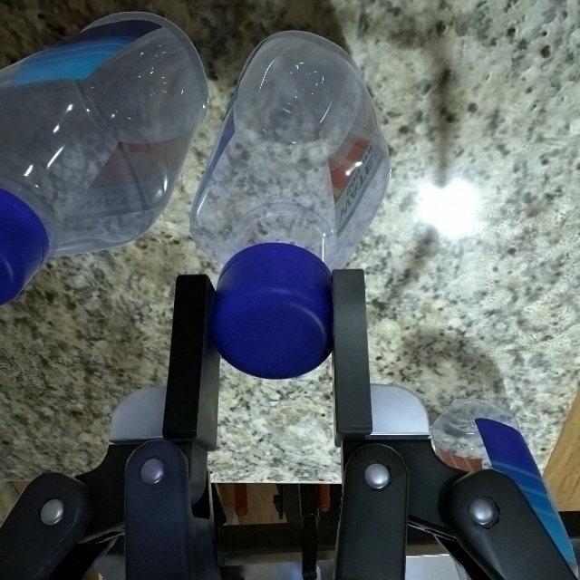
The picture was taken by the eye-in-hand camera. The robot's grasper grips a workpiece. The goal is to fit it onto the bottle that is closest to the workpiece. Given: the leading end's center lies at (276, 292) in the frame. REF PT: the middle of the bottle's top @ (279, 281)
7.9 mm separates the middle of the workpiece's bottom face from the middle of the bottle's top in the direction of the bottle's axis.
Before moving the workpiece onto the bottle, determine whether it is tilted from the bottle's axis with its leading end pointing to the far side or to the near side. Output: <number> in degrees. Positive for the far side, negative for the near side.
-1
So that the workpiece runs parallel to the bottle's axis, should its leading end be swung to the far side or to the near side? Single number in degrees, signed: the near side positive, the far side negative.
-1
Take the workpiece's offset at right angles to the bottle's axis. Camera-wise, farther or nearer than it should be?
Nearer
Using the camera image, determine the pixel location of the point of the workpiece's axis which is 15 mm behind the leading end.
(273, 331)
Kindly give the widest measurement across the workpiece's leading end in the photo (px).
119 px
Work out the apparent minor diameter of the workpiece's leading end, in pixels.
94 px
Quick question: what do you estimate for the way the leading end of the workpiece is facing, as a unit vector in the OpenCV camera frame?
[0.03, -0.62, 0.79]
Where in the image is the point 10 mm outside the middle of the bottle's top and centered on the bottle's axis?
(277, 304)
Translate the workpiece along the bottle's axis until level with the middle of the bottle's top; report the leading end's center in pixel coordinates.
(278, 274)
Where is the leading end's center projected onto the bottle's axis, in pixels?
(278, 298)
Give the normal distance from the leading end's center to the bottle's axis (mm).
2.3 mm
